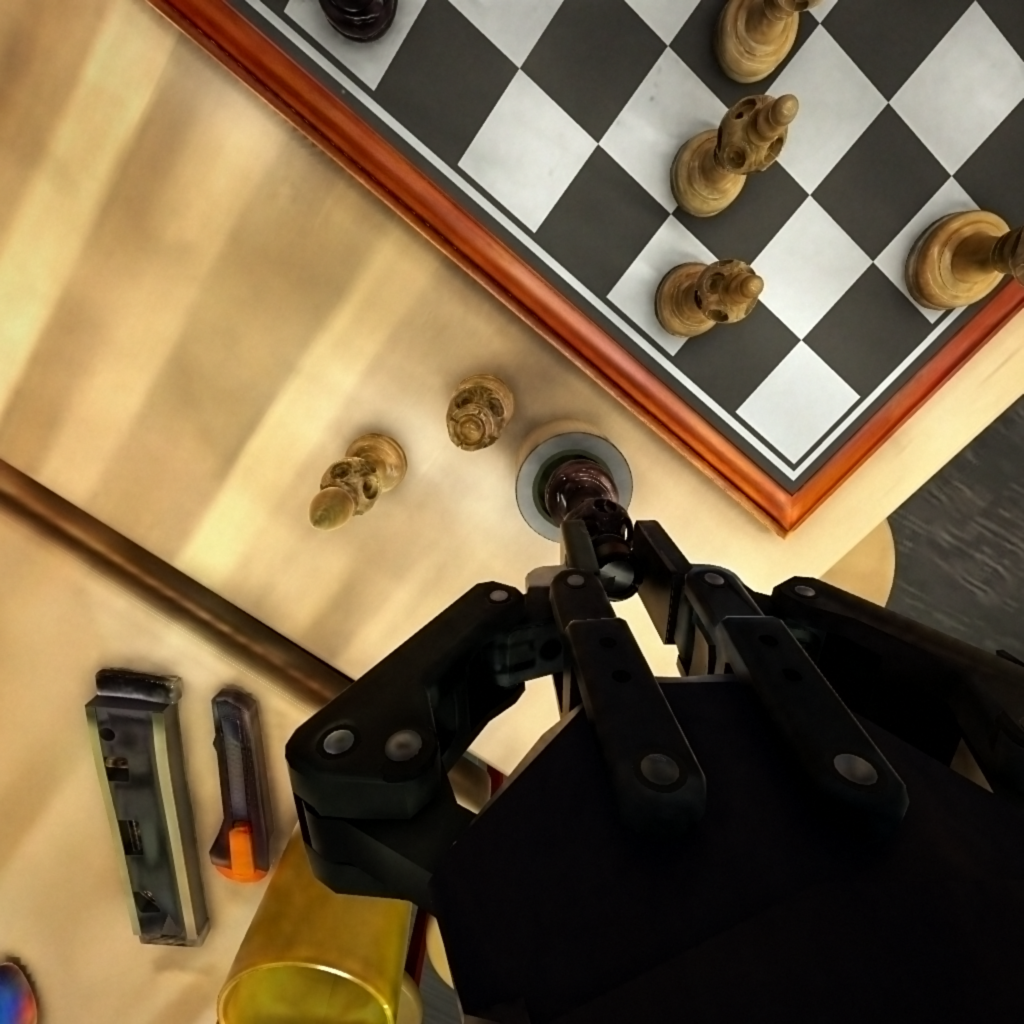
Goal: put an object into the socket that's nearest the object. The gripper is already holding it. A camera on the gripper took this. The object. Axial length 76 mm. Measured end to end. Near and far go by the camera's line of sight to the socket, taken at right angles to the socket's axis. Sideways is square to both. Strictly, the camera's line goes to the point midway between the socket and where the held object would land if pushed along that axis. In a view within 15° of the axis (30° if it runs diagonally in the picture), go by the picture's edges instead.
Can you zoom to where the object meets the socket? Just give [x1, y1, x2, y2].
[470, 420, 660, 610]
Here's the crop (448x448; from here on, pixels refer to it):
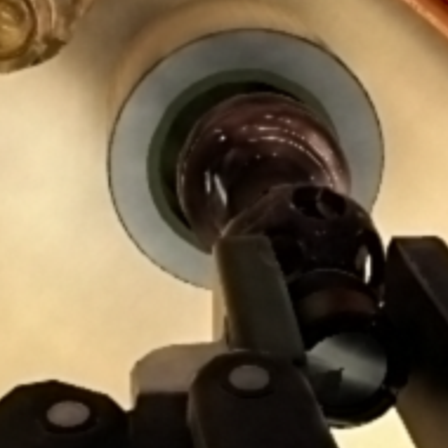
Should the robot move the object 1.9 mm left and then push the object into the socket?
Yes. It's already straight, so go ahead.
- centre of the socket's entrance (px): (245, 166)
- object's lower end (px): (259, 173)
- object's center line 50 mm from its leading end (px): (310, 278)
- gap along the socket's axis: 6.4 mm
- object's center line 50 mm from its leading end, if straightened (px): (303, 275)
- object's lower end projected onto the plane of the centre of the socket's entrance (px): (255, 163)
